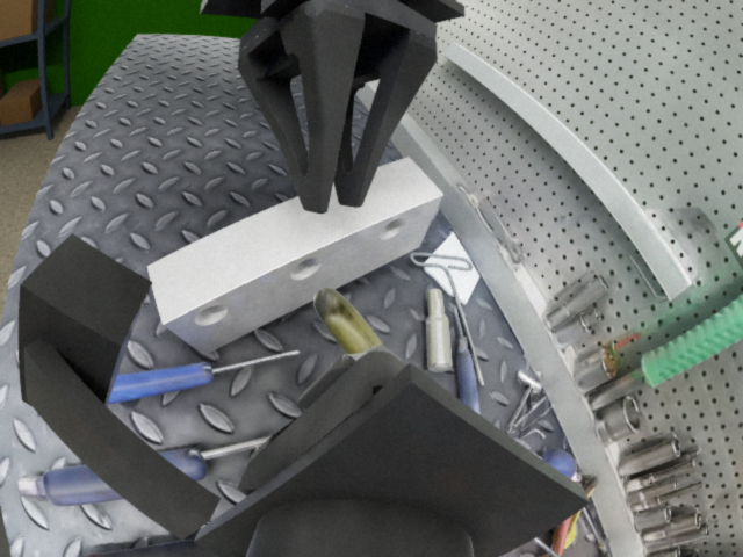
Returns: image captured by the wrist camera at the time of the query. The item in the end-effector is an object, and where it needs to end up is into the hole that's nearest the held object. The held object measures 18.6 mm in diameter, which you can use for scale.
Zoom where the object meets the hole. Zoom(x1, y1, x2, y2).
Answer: zoom(260, 230, 390, 360)
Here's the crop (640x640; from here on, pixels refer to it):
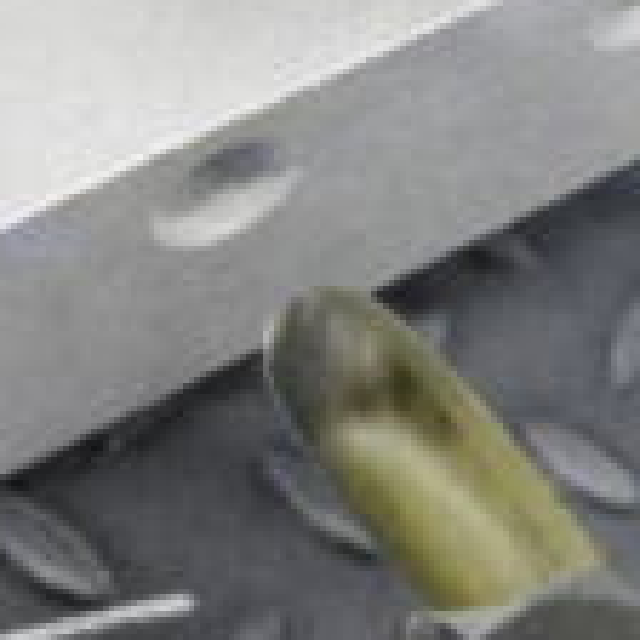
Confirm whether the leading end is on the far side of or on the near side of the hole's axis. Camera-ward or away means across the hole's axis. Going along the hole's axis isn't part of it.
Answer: far side
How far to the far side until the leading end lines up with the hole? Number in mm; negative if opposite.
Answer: -4.7
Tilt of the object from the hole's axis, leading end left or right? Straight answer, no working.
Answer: left
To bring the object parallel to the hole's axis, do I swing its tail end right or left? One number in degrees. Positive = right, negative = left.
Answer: -7
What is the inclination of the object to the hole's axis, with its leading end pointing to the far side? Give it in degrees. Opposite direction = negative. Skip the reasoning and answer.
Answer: 3
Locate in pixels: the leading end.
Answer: (298, 313)
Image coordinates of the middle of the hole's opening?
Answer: (228, 193)
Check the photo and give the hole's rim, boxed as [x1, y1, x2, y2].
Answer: [150, 136, 304, 247]
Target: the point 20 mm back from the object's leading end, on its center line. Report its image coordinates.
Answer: (404, 444)
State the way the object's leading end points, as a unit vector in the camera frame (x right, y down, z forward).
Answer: [-0.63, -0.69, 0.36]
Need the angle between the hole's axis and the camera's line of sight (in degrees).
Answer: 63
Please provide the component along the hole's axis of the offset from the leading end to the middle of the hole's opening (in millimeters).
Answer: 15.0
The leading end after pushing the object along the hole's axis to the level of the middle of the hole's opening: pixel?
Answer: (237, 209)
